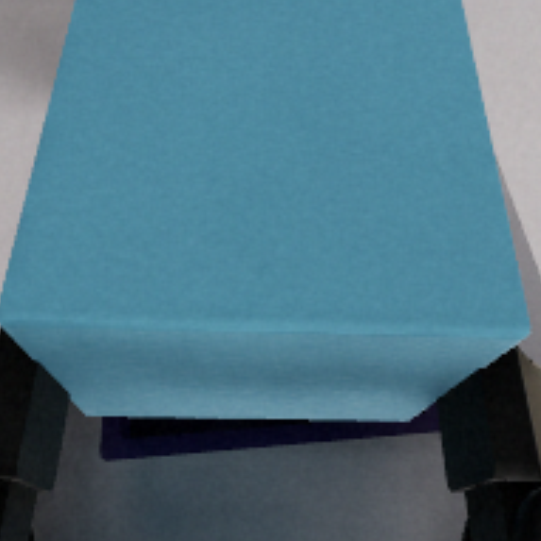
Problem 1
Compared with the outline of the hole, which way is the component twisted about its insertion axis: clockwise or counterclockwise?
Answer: It's twisted clockwise.
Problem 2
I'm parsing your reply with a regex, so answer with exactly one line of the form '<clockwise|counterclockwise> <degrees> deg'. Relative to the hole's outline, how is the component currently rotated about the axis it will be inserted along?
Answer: clockwise 5.3 deg
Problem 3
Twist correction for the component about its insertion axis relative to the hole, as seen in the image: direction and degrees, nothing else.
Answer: counterclockwise 5.3°
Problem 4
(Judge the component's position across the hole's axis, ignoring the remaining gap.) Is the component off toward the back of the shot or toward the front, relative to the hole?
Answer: Toward the front
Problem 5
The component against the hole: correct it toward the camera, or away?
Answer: away
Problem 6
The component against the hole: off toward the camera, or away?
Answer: toward the camera
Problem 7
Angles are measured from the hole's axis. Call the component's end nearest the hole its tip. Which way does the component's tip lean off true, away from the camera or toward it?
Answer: Away
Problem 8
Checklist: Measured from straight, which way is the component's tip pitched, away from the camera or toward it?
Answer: The tip is pitched 5.9° away from the camera.
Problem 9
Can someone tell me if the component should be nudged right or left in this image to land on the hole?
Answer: It should be nudged right.
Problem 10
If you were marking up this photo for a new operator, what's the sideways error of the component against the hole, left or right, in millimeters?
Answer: Left, 3.2 mm
